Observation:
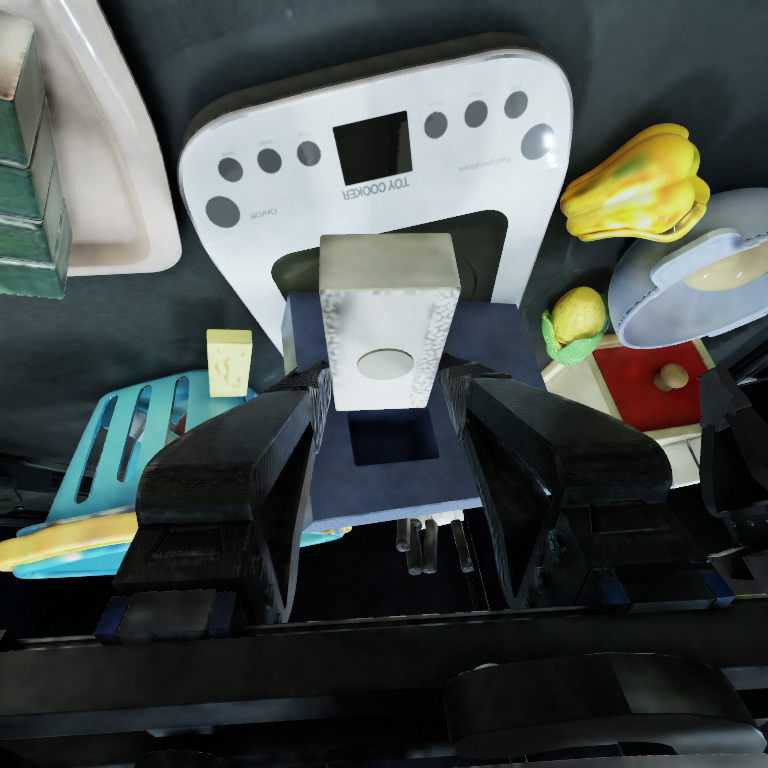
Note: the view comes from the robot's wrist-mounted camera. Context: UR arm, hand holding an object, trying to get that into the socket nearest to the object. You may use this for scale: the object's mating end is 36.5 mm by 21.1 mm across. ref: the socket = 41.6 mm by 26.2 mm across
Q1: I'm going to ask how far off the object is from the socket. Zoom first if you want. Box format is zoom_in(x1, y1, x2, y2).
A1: zoom_in(230, 190, 590, 550)
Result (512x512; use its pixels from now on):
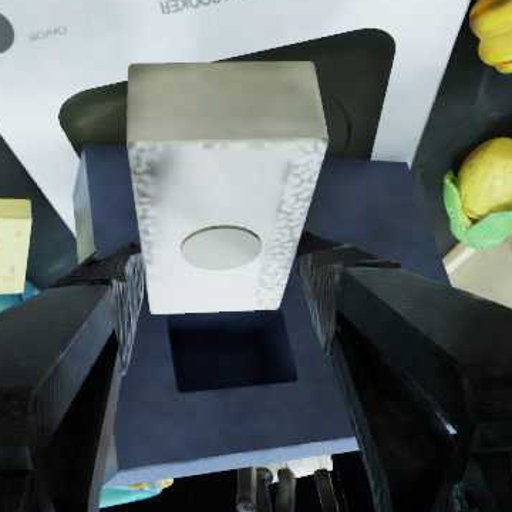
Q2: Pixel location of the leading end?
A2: (213, 280)
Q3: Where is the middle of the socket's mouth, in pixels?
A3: (233, 347)
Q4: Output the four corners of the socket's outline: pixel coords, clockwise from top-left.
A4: (165, 313), (281, 307), (298, 381), (177, 393)
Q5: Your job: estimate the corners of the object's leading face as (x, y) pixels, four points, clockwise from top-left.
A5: (149, 251), (271, 247), (279, 310), (150, 315)
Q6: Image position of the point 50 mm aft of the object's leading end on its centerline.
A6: (220, 171)
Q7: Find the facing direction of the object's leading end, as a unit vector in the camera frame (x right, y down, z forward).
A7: [-0.04, 0.48, 0.88]
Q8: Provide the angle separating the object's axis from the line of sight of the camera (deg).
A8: 28 degrees
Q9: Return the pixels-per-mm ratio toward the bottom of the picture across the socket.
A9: 2.9
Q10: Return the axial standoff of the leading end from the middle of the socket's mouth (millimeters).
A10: 24.6 mm
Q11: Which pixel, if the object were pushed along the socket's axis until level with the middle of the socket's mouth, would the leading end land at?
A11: (189, 312)
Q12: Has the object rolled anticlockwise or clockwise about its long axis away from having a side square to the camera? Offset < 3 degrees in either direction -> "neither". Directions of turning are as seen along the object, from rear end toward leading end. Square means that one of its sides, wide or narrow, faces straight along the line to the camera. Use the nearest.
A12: anticlockwise
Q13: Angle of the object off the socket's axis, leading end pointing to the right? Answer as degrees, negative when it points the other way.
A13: 16
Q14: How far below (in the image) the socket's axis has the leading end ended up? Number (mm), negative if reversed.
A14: -10.4
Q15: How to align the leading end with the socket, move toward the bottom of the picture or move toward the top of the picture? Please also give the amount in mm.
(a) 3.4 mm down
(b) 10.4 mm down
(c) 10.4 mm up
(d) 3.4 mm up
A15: b
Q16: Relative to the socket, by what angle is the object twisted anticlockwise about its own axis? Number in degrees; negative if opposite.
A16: -7
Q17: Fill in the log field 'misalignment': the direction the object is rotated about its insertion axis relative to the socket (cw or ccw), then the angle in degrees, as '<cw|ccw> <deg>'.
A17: cw 7
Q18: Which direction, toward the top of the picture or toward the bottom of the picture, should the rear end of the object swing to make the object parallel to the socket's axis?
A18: down
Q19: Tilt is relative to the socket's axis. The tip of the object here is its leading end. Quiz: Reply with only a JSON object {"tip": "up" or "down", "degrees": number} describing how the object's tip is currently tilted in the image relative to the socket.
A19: {"tip": "down", "degrees": 2}
